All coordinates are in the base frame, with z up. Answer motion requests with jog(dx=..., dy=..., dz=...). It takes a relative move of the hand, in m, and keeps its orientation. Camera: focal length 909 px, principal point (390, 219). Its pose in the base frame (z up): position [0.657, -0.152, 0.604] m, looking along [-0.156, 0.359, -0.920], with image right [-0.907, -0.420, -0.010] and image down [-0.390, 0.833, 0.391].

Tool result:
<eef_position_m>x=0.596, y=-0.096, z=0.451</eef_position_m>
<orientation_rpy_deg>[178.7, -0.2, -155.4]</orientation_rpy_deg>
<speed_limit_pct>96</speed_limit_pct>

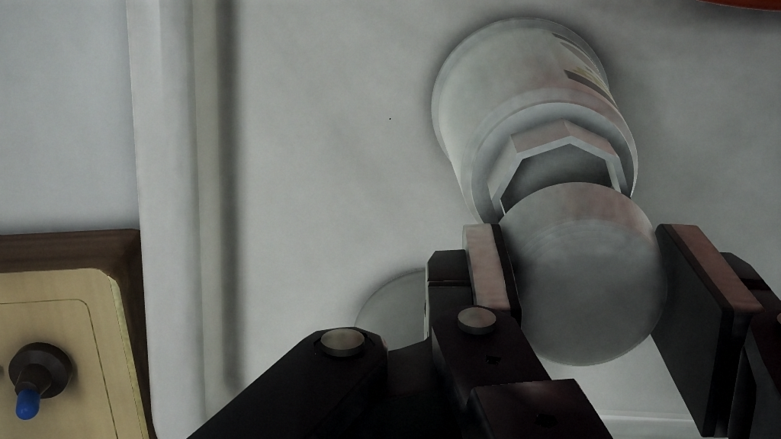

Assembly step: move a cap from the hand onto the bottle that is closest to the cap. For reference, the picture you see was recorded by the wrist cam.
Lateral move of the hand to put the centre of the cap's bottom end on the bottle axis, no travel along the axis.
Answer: jog(dx=0.006, dy=-0.009, dz=0.000)
